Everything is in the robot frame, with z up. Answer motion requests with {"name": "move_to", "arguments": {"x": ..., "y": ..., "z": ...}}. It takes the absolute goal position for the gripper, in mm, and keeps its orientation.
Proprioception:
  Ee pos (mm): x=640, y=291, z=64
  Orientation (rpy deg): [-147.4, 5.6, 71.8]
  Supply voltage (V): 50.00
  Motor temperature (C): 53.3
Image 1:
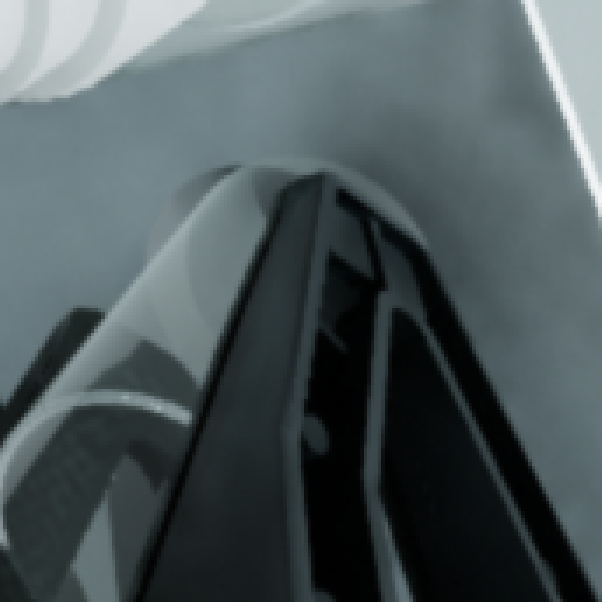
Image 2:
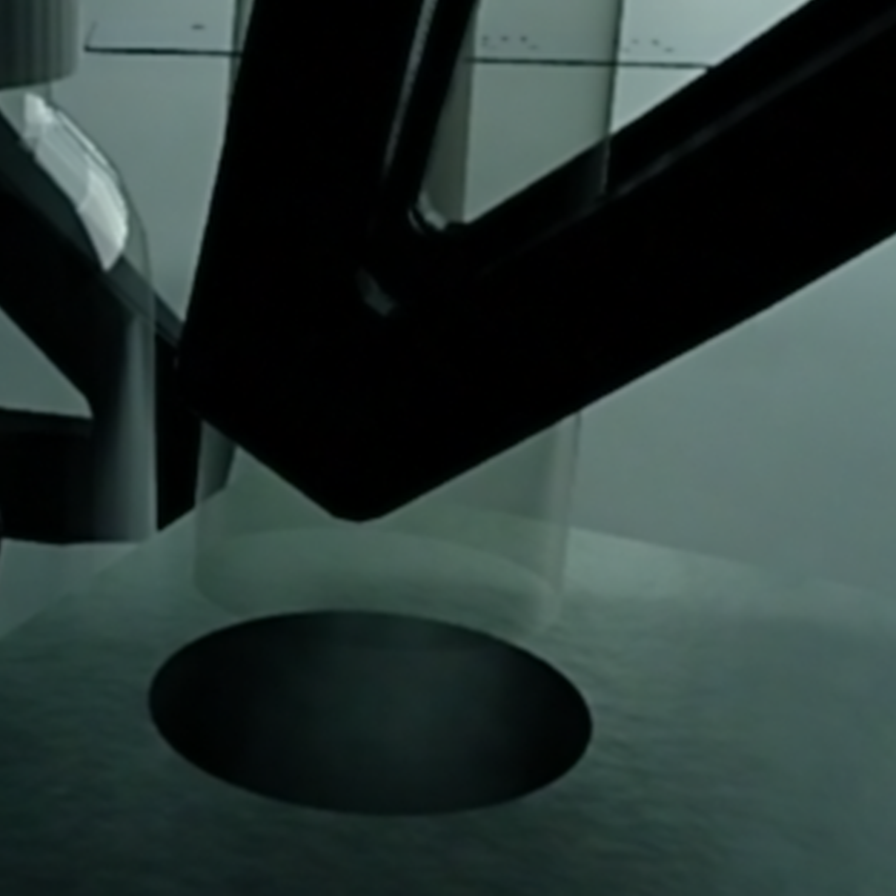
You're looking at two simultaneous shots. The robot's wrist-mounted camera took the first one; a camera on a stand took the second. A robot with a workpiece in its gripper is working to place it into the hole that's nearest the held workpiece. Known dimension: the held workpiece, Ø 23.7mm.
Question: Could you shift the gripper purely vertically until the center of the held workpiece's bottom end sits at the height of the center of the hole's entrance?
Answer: {"name": "move_to", "arguments": {"x": 640, "y": 291, "z": 60}}
